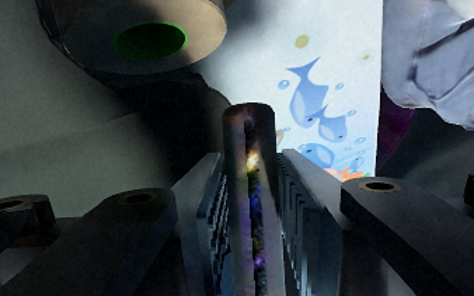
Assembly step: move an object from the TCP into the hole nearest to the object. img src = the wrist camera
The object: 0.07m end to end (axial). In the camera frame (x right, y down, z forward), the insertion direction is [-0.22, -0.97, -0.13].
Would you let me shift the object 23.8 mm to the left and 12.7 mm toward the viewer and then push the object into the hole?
Not yet. Tilt the object's tail end 9.9° to the right and 3.0° away from the viewer, pivoting on its leading end. Then make that move, and push it straight in.
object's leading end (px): [247, 110]
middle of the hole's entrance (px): [151, 43]
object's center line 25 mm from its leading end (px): [251, 185]
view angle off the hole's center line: 65.4°
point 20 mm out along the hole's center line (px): [170, 116]
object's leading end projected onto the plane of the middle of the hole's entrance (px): [233, 46]
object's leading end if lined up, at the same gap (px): [170, 117]
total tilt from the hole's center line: 10.3°
